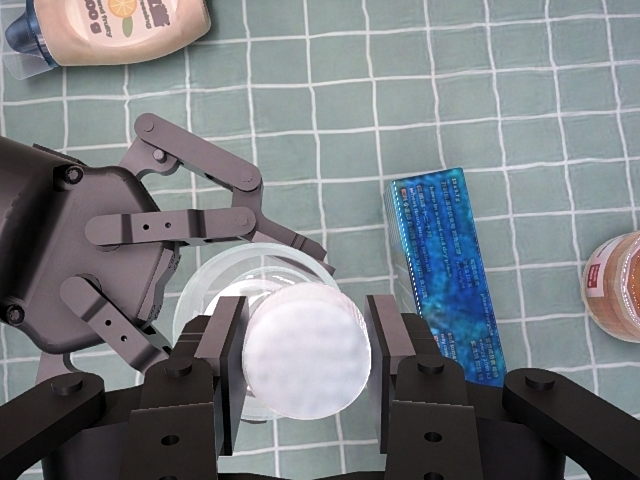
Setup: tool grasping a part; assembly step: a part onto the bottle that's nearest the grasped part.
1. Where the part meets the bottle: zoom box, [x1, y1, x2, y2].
[140, 100, 520, 480]
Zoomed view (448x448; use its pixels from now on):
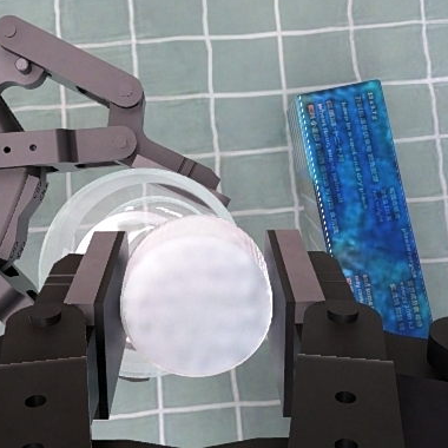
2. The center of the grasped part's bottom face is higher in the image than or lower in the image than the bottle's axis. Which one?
Lower
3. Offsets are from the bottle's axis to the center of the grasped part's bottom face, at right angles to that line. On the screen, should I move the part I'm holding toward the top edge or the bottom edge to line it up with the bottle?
top
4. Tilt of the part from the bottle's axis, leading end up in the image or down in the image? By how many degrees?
Up, 20 deg
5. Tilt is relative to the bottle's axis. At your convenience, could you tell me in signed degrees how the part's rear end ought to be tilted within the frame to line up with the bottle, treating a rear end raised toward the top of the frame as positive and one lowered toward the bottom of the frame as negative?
+20°
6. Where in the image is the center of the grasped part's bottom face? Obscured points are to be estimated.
[196, 282]
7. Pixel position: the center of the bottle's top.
[131, 278]
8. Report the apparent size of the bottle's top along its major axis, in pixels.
120 px
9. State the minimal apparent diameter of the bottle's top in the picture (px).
118 px
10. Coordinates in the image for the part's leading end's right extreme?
[268, 282]
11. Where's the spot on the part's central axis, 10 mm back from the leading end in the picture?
[196, 302]
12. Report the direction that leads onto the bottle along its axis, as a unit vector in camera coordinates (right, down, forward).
[-0.03, 0.11, 0.99]
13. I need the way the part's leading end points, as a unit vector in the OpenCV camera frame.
[-0.02, -0.24, 0.97]
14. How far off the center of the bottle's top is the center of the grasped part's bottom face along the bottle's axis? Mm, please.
Can't tell exactly when looking along the axis: probably 0 to 10 mm. A side view would help.
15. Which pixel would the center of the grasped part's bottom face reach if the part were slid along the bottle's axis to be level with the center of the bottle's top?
[196, 281]
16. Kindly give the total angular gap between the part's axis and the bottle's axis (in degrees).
20 deg
